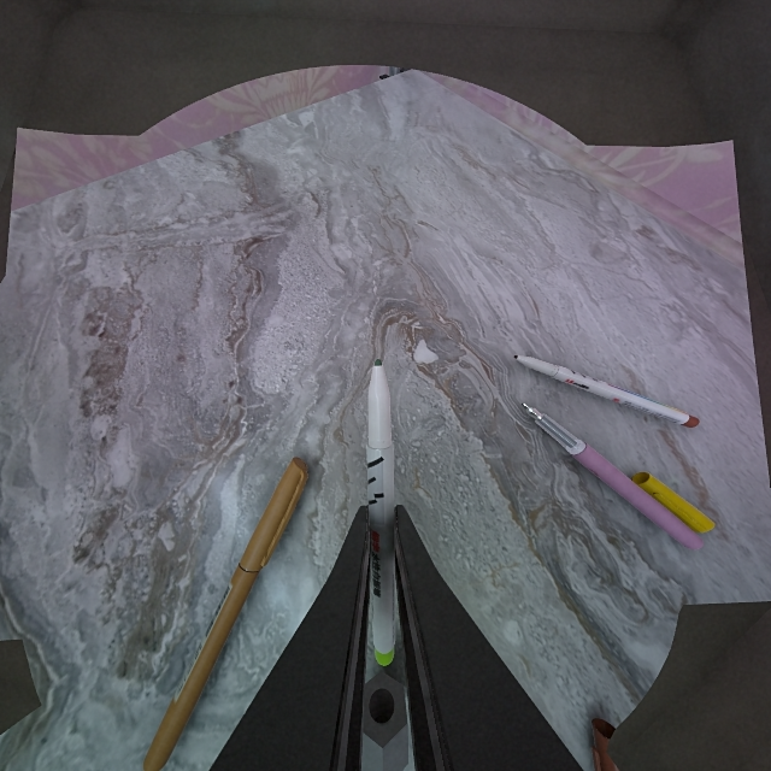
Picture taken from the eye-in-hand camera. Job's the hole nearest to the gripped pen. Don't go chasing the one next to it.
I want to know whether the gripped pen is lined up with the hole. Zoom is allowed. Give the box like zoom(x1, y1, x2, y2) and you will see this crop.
zoom(280, 530, 520, 770)
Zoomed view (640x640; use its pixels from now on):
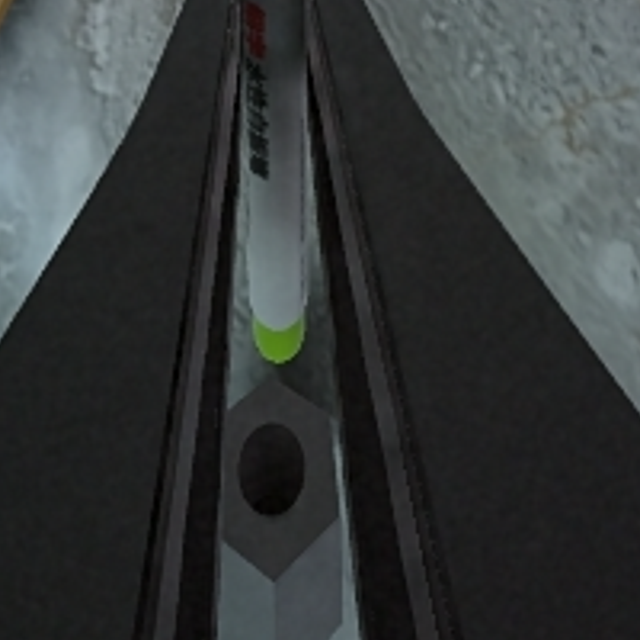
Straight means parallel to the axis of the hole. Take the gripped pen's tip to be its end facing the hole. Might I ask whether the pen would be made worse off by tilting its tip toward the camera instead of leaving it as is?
No
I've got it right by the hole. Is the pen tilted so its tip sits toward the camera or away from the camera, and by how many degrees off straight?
Tip away from the camera, 12°
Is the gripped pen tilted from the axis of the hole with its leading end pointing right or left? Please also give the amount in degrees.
right, 1°
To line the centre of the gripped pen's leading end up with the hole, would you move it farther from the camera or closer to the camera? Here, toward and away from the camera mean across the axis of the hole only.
closer
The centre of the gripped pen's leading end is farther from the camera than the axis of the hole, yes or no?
yes
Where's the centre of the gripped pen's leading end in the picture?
(279, 328)
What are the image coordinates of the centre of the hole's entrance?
(271, 466)
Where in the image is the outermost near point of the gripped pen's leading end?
(280, 364)
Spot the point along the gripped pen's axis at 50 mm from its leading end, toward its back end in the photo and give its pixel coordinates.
(273, 73)
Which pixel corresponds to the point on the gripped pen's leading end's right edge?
(304, 327)
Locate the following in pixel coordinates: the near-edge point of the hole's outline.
(271, 516)
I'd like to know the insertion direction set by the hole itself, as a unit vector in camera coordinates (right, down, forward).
[0.01, 1.00, -0.04]
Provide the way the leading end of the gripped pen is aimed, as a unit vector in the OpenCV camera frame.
[0.02, 0.99, 0.17]
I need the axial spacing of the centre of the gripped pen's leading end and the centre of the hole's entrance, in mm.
18.3 mm
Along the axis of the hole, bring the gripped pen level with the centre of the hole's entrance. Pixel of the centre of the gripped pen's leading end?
(280, 443)
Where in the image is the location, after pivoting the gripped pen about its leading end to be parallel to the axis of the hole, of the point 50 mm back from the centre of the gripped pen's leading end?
(275, 21)
